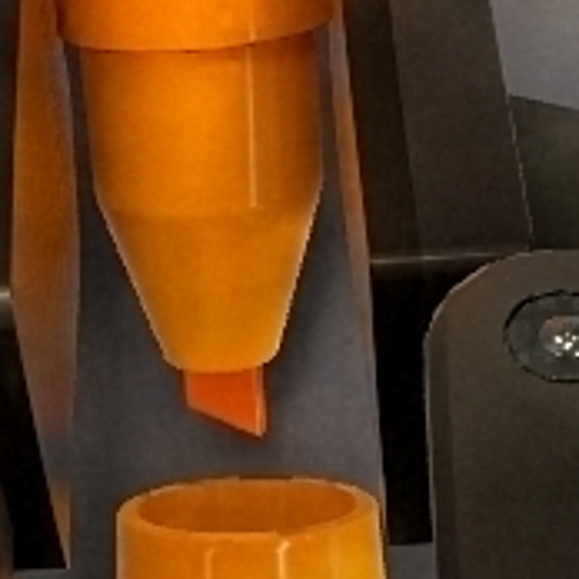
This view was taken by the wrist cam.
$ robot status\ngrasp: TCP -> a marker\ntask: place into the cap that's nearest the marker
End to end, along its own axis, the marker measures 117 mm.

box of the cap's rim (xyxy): [136, 480, 356, 533]
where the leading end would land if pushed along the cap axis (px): (240, 498)
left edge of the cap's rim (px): (135, 509)

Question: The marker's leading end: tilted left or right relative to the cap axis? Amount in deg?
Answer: right, 1 degree
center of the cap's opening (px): (246, 505)

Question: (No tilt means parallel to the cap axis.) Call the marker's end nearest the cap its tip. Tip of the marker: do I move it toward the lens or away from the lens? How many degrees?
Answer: Toward the lens, 9°

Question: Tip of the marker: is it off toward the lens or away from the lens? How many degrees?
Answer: Away from the lens, 9°
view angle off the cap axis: 76 degrees
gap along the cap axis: 4 mm

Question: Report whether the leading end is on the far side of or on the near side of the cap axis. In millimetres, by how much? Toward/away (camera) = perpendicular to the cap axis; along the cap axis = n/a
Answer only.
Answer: far side, 2 mm
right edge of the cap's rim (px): (358, 501)
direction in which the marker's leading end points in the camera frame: [0.10, 0.96, 0.25]
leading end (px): (236, 431)
